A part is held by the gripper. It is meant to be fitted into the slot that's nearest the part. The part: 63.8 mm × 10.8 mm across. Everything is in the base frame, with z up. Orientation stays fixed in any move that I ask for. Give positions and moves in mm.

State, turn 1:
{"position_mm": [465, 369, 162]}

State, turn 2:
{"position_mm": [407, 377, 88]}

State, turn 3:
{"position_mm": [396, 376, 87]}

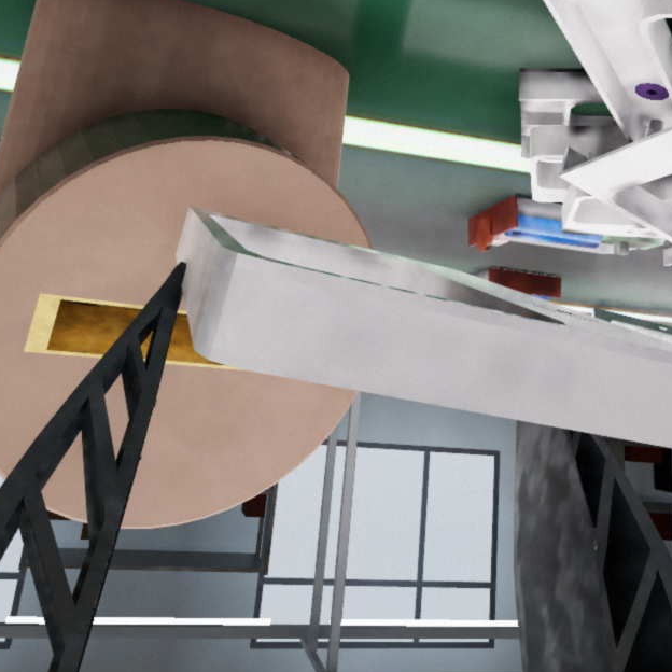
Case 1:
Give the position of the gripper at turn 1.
[465, 369, 162]
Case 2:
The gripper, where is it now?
[396, 376, 87]
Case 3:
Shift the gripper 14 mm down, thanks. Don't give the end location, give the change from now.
[0, 0, -14]
